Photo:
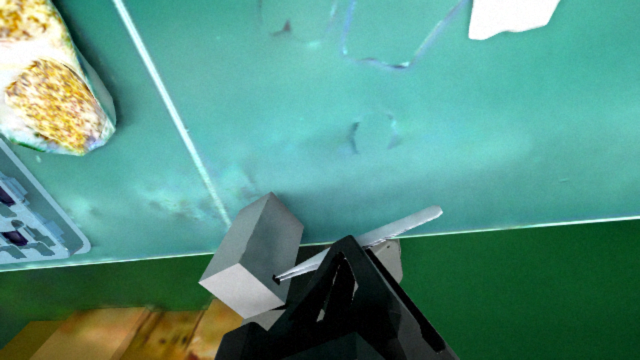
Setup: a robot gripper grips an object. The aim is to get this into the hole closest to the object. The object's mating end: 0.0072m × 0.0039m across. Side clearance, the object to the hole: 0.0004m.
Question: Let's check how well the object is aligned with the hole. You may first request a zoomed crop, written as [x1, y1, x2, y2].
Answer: [230, 210, 330, 310]
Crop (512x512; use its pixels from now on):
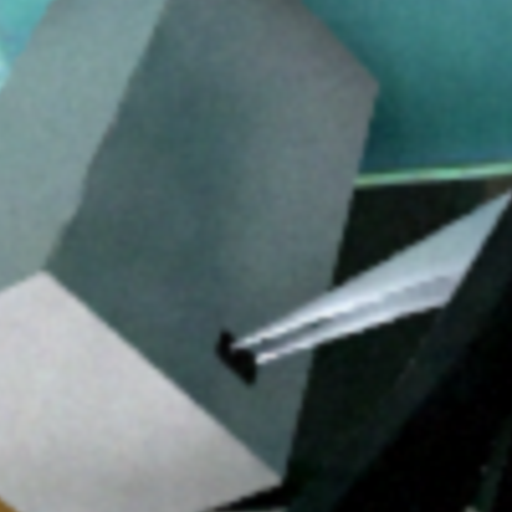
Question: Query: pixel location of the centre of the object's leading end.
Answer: (245, 353)
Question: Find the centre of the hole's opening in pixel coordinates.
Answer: (237, 357)
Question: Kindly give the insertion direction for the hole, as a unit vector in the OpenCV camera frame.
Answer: [-0.80, 0.45, 0.39]
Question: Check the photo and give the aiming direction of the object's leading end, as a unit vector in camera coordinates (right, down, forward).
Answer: [-0.81, 0.46, 0.37]
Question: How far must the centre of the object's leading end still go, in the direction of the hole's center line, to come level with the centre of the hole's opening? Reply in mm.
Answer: 3.0 mm
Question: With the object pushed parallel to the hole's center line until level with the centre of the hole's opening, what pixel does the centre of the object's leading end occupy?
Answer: (229, 360)
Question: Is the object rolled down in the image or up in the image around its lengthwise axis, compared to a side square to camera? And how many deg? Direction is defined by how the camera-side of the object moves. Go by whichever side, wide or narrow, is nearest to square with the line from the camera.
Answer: Unclear from this view: somewhere between 61° up and 26° up. A closer look or another angle would help.
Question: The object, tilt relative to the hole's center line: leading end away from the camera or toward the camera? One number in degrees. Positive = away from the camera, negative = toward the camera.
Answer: -1
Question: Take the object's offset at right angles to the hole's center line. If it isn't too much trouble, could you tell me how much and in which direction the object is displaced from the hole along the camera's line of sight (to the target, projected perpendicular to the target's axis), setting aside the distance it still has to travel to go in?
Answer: 1.9 mm toward the camera
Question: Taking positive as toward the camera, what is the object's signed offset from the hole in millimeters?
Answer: +1.9 mm
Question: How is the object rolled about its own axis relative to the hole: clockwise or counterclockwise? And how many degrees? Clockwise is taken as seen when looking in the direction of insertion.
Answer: Hard to tell from this view: somewhere between 5° counterclockwise and 40° counterclockwise. A closer look or another angle would help.
